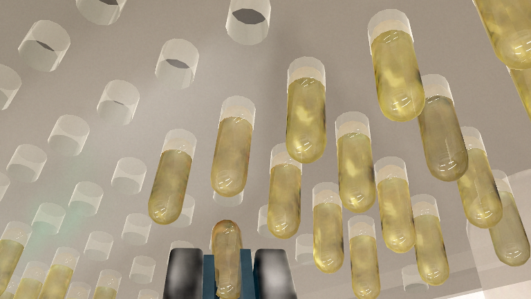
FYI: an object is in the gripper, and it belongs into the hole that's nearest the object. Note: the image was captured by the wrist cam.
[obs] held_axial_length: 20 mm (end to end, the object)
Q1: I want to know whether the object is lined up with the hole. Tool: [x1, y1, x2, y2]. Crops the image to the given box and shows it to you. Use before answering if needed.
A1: [130, 109, 320, 299]
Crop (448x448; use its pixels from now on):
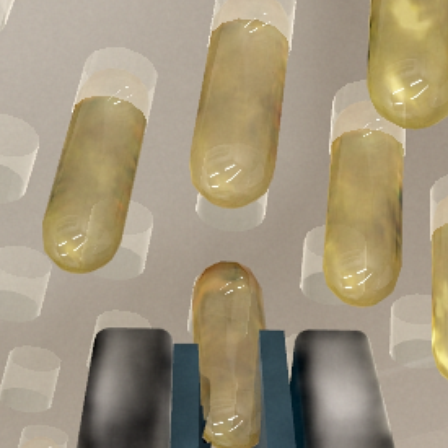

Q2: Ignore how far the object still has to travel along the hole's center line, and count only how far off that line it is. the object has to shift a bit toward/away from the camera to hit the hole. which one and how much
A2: toward, 2.0 mm

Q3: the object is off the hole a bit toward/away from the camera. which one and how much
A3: away, 2.0 mm

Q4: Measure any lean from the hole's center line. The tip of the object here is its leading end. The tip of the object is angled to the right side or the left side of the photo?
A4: It is angled to the left side.

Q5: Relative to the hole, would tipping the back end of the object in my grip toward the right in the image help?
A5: No

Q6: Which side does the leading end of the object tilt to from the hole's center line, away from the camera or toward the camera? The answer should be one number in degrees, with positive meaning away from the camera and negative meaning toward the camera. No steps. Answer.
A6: +18

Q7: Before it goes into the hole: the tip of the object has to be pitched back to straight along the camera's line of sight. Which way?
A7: Toward the lens
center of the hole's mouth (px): (230, 211)
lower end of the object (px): (225, 272)
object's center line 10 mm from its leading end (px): (230, 352)
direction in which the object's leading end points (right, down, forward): [-0.11, -0.52, 0.85]
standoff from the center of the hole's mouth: 5.2 mm
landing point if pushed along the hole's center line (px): (232, 224)
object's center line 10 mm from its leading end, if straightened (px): (211, 374)
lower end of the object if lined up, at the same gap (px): (223, 260)
